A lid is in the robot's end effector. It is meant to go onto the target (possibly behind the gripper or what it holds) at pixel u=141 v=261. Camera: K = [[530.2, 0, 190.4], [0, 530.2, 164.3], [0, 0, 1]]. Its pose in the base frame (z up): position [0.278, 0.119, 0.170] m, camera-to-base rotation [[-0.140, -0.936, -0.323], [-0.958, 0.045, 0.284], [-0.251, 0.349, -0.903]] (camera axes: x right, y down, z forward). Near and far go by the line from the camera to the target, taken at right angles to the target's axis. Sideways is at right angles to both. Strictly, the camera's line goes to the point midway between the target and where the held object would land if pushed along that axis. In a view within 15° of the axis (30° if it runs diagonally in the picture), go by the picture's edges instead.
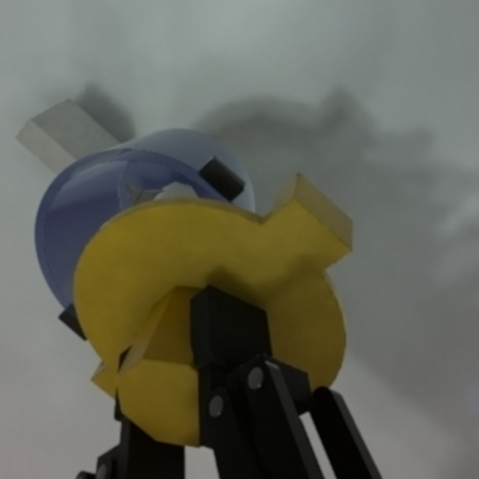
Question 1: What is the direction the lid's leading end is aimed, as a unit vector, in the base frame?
[0.09, -0.03, -1.00]

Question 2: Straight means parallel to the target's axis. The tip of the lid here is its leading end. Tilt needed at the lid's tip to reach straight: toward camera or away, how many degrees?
Away, 5°

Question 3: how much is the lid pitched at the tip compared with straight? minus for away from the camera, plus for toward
+5°

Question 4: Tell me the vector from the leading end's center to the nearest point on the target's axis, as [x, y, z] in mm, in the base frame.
[6.0, 21.6, 0.0]

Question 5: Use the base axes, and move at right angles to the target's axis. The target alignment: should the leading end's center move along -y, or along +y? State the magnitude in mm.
+y, 21.6 mm
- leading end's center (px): (212, 294)
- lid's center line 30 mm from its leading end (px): (179, 382)
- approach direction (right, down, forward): [0.25, -0.35, 0.90]
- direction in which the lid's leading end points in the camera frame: [0.27, -0.43, 0.86]
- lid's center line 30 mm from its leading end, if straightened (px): (182, 373)
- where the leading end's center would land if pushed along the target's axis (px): (217, 281)
